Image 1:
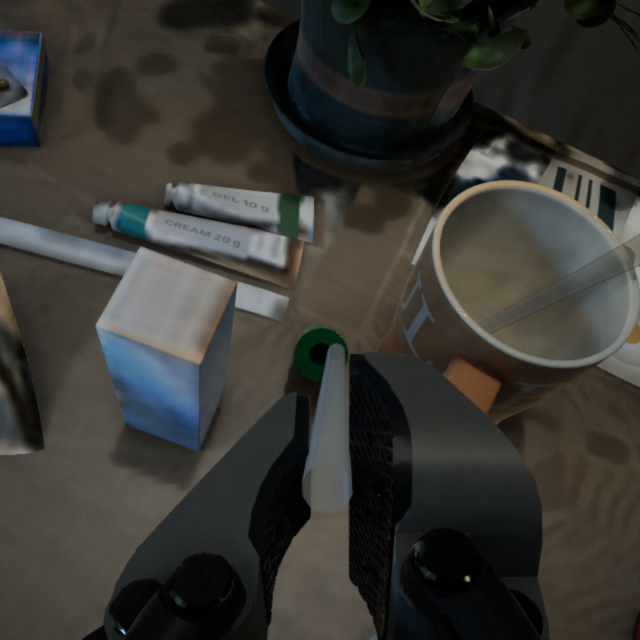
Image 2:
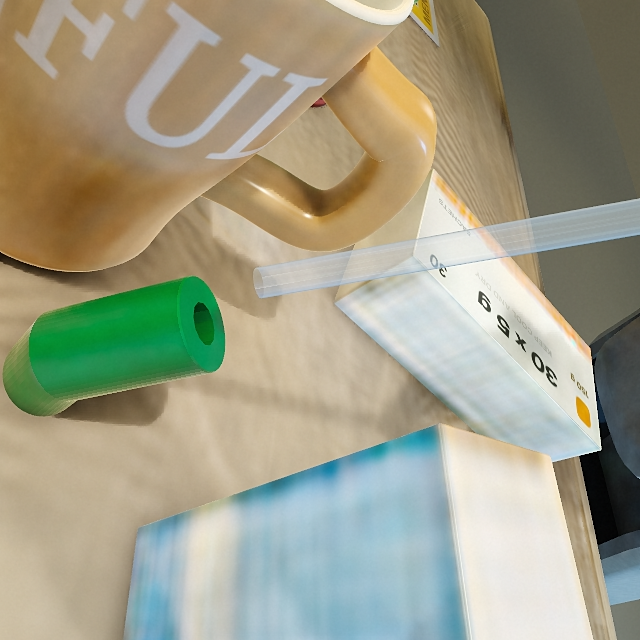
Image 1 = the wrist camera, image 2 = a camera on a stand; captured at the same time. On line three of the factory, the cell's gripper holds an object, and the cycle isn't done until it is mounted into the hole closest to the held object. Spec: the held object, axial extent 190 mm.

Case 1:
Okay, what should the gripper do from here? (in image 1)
Swing the object's tail end 3° to the right, pivoting on its leading end. Move the object 6.5 mm to the left and 3.4 mm toward the bottom of the picture. Then guide it straight in.
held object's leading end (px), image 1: (336, 351)
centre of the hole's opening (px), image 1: (321, 355)
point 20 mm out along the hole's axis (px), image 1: (322, 359)
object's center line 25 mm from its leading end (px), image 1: (335, 358)
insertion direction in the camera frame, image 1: [-0.02, -0.04, 1.00]
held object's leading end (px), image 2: (258, 283)
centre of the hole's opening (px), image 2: (204, 323)
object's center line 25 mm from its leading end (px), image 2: (354, 266)
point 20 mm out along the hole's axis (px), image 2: (274, 307)
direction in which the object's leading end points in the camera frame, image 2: [-0.97, 0.15, 0.21]
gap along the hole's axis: 17.9 mm
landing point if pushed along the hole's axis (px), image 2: (195, 298)
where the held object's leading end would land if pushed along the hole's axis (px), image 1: (334, 348)
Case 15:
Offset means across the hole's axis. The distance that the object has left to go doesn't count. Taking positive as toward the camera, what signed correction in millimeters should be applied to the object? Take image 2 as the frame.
-1.6 mm
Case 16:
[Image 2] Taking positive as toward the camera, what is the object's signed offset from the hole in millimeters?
+1.6 mm
